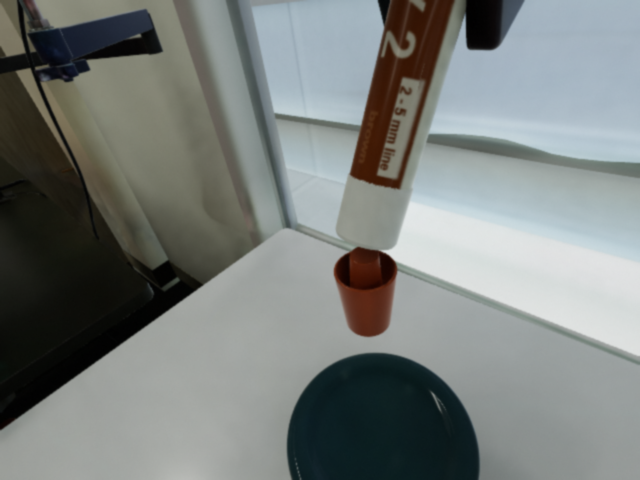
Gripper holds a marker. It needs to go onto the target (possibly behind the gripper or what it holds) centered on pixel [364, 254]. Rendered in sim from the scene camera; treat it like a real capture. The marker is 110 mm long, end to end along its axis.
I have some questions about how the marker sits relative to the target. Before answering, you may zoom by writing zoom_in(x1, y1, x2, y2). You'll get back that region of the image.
zoom_in(270, 110, 430, 270)
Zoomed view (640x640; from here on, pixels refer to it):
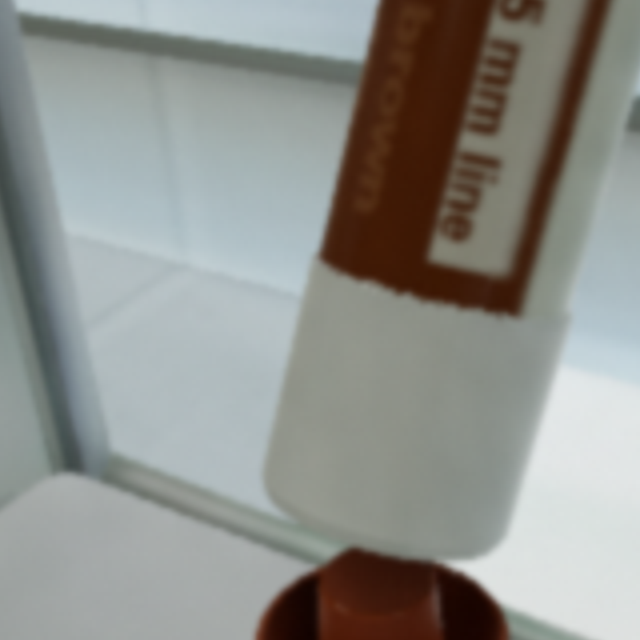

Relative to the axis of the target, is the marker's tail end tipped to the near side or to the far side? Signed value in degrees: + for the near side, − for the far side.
-18

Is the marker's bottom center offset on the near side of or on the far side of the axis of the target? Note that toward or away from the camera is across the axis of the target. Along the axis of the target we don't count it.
Far side

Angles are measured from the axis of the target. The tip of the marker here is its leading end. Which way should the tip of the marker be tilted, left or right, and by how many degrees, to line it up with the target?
Right, 17 degrees

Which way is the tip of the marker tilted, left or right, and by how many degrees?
Left, 17 degrees

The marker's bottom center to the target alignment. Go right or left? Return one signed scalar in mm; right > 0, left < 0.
-0.6

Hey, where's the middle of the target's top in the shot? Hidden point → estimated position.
x=376, y=577

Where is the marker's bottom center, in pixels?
x=380, y=513

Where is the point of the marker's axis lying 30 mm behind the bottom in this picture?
x=494, y=77

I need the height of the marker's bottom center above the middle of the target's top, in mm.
4.6 mm

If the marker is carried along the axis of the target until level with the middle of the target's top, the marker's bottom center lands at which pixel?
x=384, y=564

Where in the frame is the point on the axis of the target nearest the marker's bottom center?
x=372, y=526
